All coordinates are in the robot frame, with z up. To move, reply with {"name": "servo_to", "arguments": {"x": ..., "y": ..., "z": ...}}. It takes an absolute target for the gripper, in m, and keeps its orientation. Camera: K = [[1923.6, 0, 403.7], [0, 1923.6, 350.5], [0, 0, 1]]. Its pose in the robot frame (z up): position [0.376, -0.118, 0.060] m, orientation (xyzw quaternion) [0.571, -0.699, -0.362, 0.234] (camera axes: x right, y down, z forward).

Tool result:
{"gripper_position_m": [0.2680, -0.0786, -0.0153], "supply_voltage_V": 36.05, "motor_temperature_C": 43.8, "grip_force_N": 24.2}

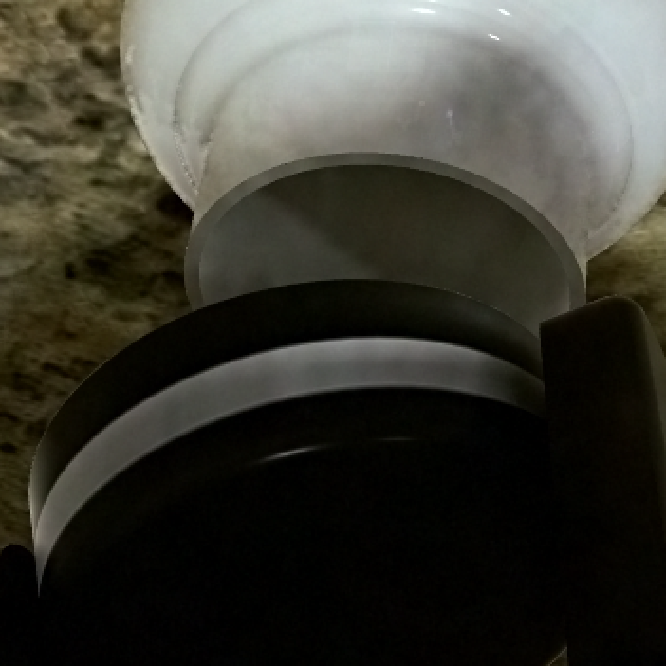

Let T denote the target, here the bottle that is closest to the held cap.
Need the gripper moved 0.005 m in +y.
{"name": "servo_to", "arguments": {"x": 0.2680, "y": -0.0736, "z": -0.0153}}
